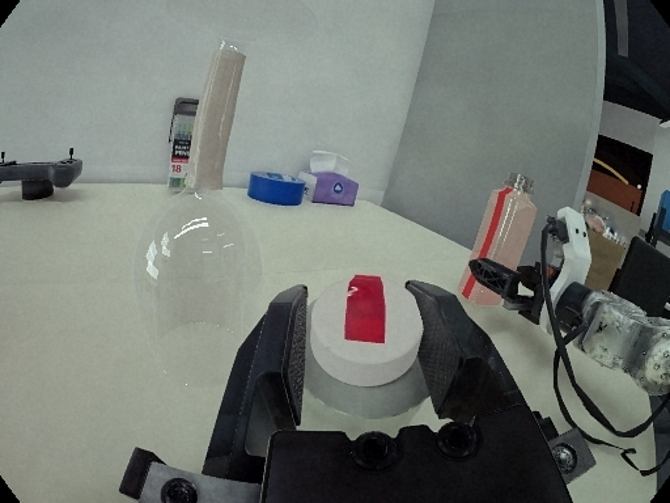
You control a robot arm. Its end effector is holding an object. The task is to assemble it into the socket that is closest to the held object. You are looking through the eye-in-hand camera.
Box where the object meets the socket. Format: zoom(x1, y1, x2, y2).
zoom(270, 250, 480, 460)
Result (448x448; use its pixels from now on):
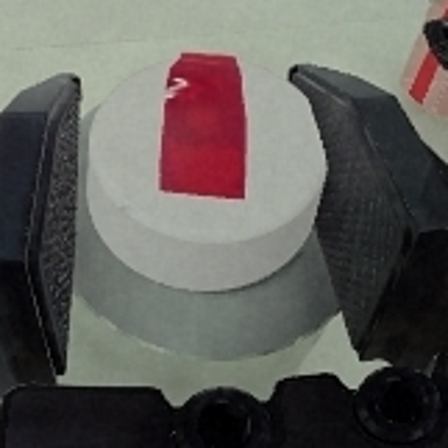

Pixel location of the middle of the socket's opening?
(213, 196)

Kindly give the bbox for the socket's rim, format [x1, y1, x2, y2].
[106, 115, 316, 292]

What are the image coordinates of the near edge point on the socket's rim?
(189, 290)

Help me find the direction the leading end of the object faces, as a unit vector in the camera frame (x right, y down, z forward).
[0.01, 0.80, 0.60]

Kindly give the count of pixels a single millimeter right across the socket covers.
5.2

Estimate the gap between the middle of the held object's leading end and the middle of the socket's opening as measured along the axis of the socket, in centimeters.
1.08 cm

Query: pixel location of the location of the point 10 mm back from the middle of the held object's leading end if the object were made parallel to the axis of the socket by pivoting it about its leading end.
(212, 153)

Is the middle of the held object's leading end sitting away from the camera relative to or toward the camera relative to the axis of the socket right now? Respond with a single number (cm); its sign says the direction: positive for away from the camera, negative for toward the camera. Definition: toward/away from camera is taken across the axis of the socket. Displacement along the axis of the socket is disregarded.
-0.57

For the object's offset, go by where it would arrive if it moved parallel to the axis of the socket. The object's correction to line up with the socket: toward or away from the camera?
Away
